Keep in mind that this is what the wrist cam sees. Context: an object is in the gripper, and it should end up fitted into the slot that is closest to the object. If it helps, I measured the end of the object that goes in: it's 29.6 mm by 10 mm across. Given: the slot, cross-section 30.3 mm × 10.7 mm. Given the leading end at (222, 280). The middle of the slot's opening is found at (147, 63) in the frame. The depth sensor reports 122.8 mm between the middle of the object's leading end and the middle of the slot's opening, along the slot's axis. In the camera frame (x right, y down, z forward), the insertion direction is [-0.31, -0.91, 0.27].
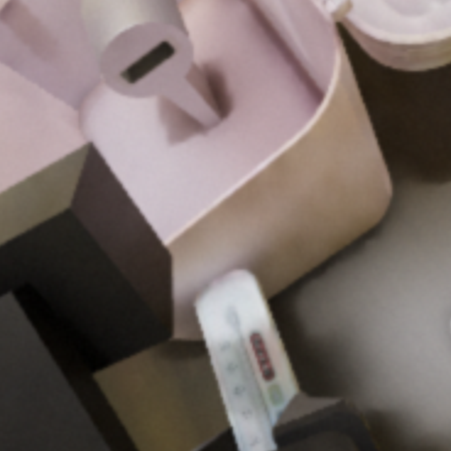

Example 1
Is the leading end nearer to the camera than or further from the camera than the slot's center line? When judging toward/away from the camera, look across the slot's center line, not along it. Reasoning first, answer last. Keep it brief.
Leading end at (222, 280), slot at (147, 63)
Gap along the axis ≈ 122.8 mm
Pushed straight in, it lands at (149, 67)
Its miss has a component of 4.1 px further from the camera
Scale that way ≈ 1.49 px/mm
Offset = 4.1 / 1.49 = 2.8 mm
Final answer: further

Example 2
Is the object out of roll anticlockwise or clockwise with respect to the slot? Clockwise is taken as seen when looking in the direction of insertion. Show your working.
Across its leading end, its midline runs from (201, 290) to (244, 270)
Matched to the slot, that would run from (203, 291) to (242, 268)
So it's rolled about 10° clockwise
Final answer: clockwise

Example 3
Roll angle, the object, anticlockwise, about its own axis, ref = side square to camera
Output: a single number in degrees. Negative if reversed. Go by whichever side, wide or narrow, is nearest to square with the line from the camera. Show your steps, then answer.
Across its leading end, its midline runs from (201, 290) to (244, 270)
Square to the camera, that would run from (199, 288) to (245, 272)
So it's rolled about 13° anticlockwise
Final answer: +13

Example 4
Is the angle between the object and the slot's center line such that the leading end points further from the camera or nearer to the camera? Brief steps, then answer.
If it were straight, the object would be seen about 71° from end-on
It's seen about 61° from end-on
Its back end leans 71 - 61 = 10° nearer to the camera, so its leading end points further from the camera
Final answer: further

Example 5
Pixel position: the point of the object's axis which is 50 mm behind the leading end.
(257, 382)

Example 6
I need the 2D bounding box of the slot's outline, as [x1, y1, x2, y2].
[118, 39, 177, 85]

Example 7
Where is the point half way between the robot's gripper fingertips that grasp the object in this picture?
(271, 424)

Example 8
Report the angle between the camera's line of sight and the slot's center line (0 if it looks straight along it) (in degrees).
47°

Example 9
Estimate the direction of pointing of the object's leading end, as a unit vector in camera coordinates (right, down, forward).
[-0.29, -0.85, 0.43]

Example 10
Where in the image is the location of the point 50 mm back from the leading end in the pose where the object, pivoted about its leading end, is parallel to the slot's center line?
(259, 386)
